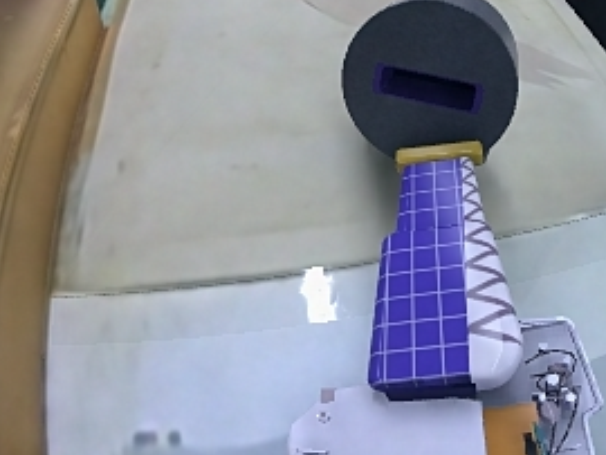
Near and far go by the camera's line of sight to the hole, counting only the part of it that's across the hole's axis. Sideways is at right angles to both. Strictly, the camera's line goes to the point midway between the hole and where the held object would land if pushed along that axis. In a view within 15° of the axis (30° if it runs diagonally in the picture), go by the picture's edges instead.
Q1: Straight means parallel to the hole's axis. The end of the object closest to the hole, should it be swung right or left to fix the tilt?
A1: It should be swung right.
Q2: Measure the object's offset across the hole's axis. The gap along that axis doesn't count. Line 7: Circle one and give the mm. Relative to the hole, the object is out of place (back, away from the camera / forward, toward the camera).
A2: Back, away from the camera, 23.9 mm
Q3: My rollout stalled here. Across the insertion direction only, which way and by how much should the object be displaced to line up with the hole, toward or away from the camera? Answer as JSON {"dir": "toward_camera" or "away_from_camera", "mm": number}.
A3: {"dir": "toward_camera", "mm": 23.9}
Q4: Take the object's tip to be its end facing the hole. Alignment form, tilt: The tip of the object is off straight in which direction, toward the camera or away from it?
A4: The tip is off straight by 10° toward the camera.
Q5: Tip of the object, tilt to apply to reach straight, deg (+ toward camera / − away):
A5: -10°
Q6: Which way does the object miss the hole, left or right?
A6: right
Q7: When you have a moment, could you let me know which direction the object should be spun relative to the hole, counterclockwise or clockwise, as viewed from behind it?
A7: Clockwise
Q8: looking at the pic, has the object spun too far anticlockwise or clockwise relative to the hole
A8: anticlockwise
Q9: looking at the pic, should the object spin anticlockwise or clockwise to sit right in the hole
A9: clockwise
